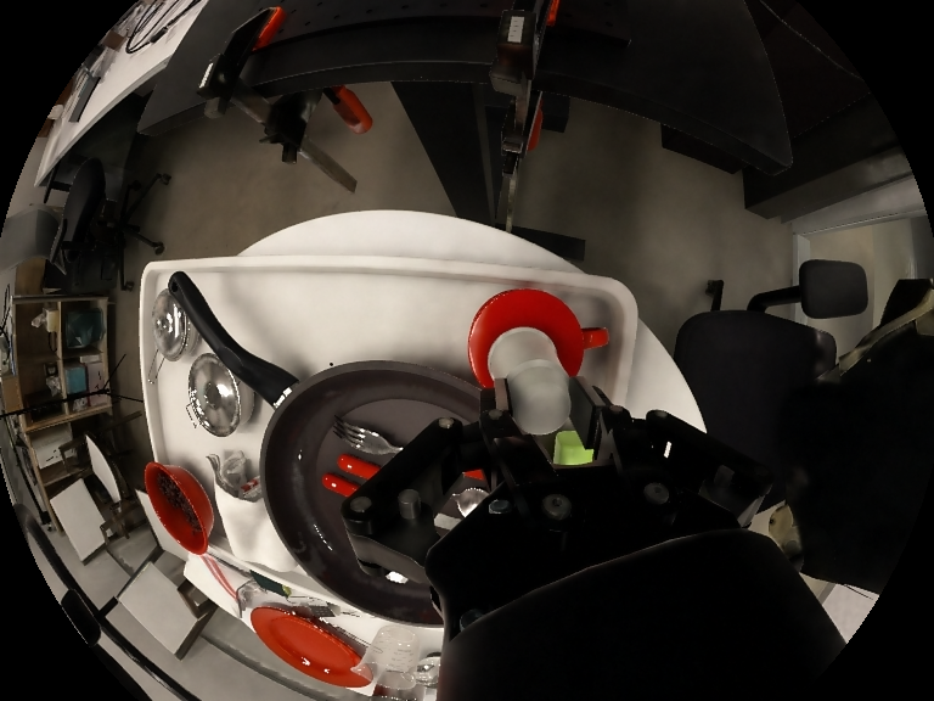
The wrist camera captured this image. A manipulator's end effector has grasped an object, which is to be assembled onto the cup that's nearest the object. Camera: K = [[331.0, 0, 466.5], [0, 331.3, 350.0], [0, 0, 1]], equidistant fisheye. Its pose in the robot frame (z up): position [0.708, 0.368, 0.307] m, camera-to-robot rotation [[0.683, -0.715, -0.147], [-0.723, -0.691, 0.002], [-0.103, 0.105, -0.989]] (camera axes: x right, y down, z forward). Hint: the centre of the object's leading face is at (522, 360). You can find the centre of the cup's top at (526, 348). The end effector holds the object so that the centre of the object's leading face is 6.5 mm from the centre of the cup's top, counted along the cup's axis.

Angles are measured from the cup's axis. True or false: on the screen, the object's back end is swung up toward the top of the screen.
False

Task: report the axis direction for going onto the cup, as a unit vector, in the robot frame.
[0.00, 0.00, -1.00]

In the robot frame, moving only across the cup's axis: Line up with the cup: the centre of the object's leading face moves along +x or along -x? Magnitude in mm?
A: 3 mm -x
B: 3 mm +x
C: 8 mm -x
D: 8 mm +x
D

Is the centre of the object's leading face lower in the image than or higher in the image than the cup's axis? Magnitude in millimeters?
lower, 8 mm

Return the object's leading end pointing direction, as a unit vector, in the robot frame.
[0.09, 0.21, -0.97]

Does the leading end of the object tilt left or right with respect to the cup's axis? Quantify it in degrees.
left, 5.0 deg

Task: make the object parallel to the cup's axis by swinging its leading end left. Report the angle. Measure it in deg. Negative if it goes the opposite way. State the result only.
-5.0

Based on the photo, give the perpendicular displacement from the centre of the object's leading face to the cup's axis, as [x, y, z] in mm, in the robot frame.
[7.7, 3.0, 0.0]

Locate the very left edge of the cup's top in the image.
(467, 347)

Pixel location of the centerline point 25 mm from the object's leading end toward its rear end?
(528, 375)

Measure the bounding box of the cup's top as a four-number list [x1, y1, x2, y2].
[467, 288, 584, 406]

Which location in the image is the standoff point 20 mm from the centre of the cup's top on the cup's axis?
(529, 351)

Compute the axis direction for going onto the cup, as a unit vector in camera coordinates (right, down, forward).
[0.10, -0.11, 0.99]

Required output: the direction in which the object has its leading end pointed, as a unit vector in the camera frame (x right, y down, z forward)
[0.01, -0.31, 0.95]

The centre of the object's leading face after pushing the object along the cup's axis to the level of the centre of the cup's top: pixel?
(522, 359)
